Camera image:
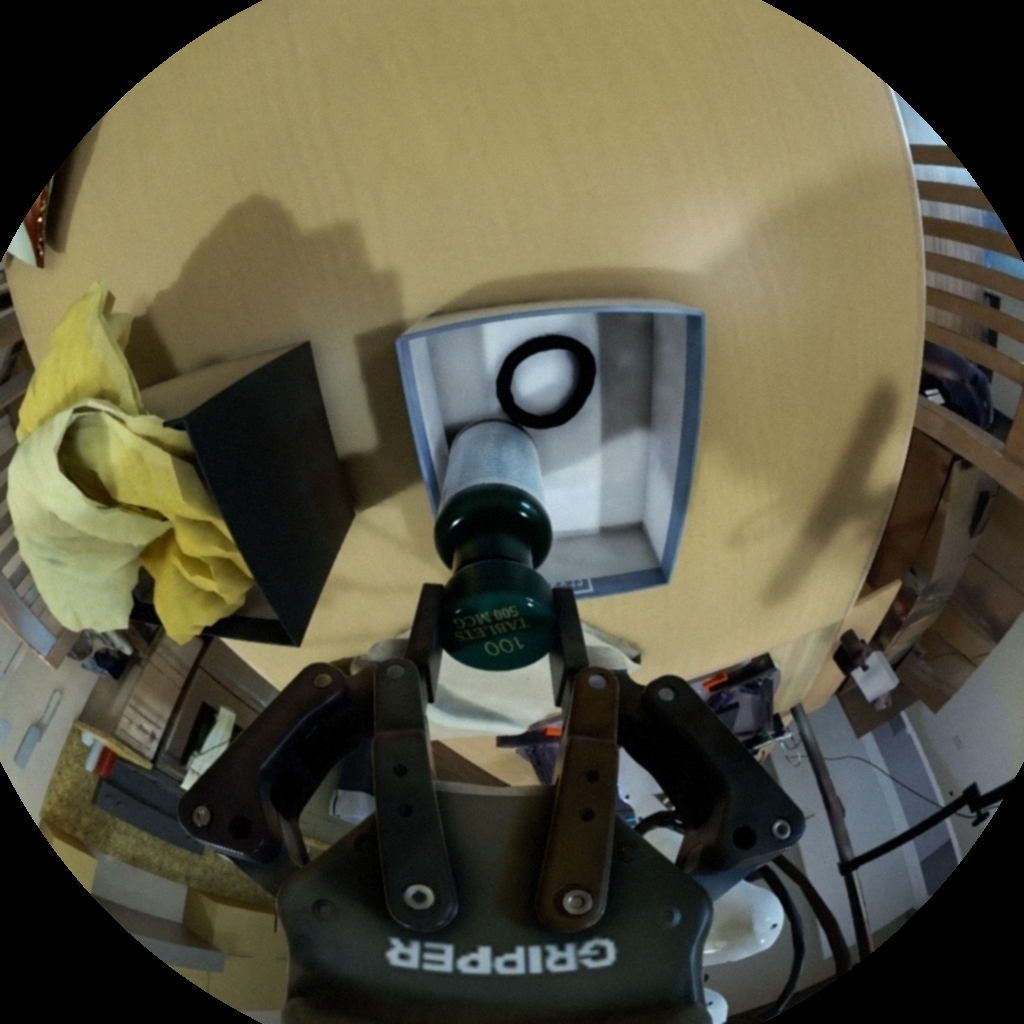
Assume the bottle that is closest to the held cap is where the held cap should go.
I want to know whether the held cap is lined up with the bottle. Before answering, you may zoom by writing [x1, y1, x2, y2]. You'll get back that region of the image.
[420, 510, 590, 680]
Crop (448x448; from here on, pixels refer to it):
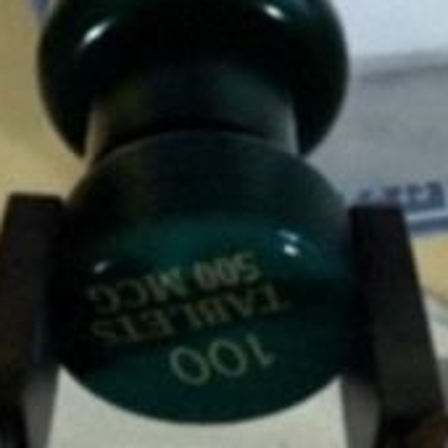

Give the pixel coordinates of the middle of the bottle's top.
(191, 199)

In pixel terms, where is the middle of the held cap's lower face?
(204, 241)

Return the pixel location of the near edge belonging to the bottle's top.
(191, 117)

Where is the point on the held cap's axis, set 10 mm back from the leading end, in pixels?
(204, 295)

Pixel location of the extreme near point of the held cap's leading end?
(204, 127)

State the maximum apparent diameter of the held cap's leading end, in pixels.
292

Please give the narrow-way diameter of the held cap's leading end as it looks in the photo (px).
205

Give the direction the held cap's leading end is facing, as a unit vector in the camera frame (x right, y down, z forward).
[-0.03, -0.53, 0.85]

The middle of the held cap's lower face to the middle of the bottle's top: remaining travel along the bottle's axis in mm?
8 mm

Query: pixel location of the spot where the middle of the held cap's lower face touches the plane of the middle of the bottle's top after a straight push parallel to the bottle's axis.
(203, 197)

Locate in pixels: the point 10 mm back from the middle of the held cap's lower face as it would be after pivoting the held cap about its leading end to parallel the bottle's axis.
(204, 298)

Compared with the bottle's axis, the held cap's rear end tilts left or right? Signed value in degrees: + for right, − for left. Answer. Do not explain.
0

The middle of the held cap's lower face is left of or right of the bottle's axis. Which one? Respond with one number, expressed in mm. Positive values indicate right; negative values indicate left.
2

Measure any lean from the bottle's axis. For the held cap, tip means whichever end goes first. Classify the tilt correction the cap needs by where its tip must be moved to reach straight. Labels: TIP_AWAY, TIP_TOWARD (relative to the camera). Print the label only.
TIP_TOWARD
